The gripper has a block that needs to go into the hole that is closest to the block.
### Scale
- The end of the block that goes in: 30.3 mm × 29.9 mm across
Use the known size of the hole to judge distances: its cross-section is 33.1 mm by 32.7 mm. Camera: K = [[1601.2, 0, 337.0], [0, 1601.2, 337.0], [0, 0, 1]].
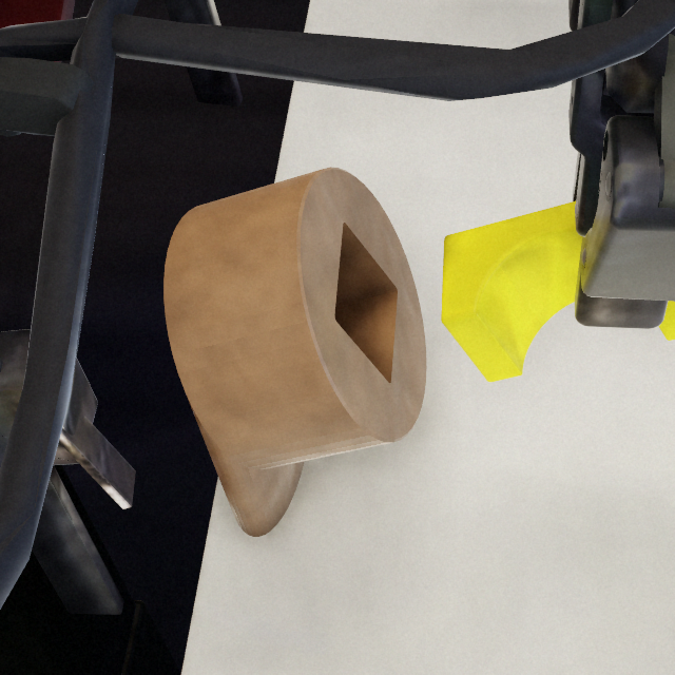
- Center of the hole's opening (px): [367, 303]
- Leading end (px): [465, 310]
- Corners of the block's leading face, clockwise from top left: [442, 234], [489, 298], [487, 385], [438, 322]
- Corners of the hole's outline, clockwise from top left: [343, 219], [397, 289], [391, 386], [334, 319]
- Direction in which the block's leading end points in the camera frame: [-0.88, 0.23, 0.42]
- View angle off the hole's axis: 67°
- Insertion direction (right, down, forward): [-0.88, 0.22, 0.42]
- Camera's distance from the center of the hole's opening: 42.9 cm
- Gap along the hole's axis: 23.3 mm
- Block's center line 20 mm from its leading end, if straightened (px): [535, 292]
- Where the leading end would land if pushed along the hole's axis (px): [386, 329]
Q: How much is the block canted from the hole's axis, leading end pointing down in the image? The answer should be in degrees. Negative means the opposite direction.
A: 1
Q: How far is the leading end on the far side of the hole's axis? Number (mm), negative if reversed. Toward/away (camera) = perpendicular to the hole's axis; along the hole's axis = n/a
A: 8.5
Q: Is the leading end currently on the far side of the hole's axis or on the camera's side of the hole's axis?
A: Far side
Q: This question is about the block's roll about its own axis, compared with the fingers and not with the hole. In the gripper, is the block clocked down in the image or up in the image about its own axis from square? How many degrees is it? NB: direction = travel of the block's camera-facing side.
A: 0°
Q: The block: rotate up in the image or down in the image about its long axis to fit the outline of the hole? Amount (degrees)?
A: 1° down
